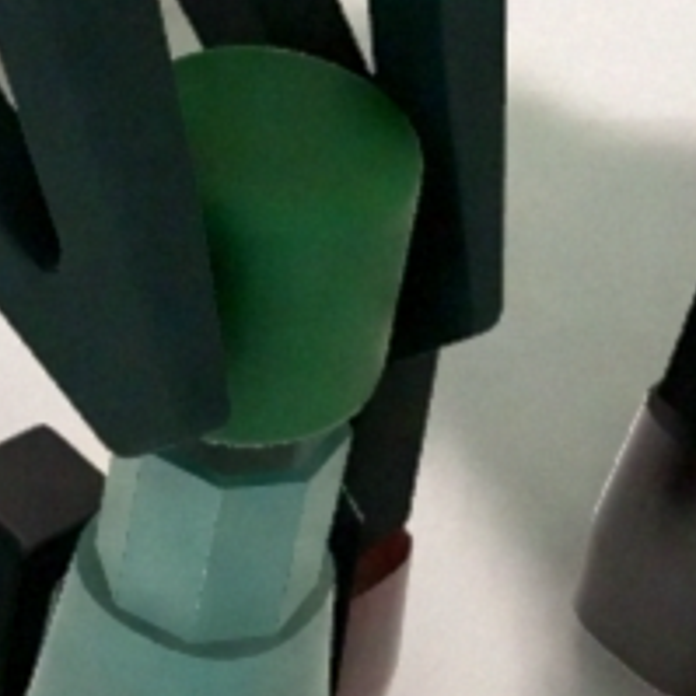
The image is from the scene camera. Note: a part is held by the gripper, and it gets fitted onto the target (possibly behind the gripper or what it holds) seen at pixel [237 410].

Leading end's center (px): (233, 356)
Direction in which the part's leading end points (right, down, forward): [-0.17, 0.79, 0.59]
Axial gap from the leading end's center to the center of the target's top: 4.0 mm
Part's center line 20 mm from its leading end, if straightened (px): (273, 151)
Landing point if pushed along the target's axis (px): (225, 394)

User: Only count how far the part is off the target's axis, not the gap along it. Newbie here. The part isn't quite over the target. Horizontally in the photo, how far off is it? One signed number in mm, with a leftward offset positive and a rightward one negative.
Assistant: +1.1 mm

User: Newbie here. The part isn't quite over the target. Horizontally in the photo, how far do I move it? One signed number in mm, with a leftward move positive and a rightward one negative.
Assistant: -1.1 mm

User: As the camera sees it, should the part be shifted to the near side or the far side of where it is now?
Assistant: the near side

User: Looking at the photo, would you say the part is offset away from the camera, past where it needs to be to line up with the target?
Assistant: Yes

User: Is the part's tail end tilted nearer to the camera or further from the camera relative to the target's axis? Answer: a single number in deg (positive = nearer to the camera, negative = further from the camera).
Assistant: -1
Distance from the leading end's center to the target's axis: 1.9 mm
